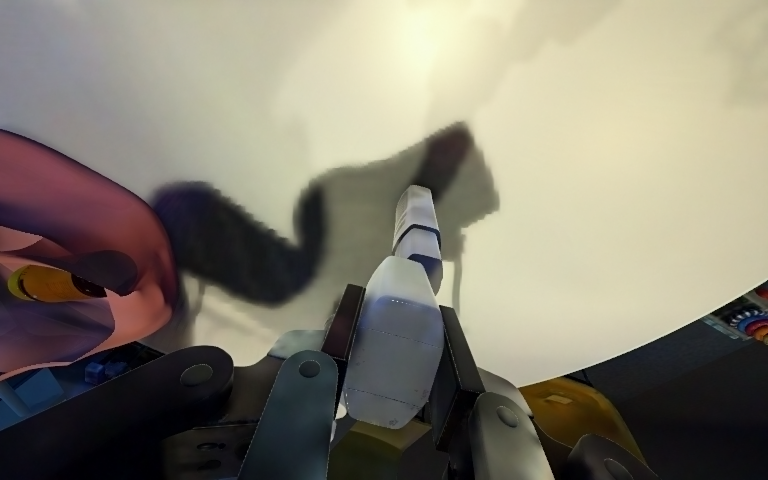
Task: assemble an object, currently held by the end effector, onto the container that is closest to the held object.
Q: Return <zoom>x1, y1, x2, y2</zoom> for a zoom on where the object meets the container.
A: <zoom>270, 190, 520, 440</zoom>
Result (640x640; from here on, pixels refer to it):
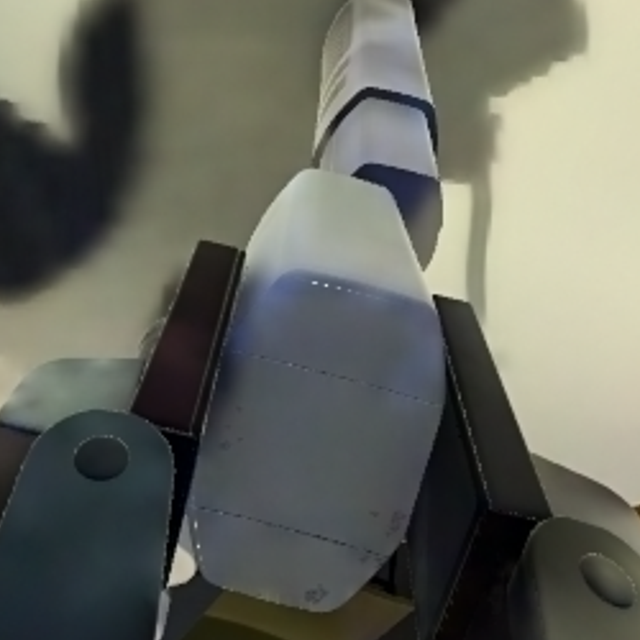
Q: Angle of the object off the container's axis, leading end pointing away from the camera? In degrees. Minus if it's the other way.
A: 19
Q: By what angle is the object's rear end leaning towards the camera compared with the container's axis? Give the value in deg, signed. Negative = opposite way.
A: 19
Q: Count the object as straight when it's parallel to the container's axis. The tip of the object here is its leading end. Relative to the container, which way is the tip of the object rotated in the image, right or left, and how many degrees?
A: Left, 2 degrees
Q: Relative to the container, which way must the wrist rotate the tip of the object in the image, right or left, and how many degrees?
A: Right, 2 degrees
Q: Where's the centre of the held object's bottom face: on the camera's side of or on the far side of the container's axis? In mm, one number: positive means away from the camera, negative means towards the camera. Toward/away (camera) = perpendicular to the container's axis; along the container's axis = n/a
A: -3
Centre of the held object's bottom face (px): [316, 287]
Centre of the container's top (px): [374, 245]
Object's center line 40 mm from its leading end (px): [312, 431]
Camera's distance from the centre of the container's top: 13.7 cm
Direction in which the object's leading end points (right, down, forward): [0.05, -0.21, 0.98]
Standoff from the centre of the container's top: 16 mm
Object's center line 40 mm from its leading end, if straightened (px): [300, 504]
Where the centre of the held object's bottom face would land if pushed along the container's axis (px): [320, 232]
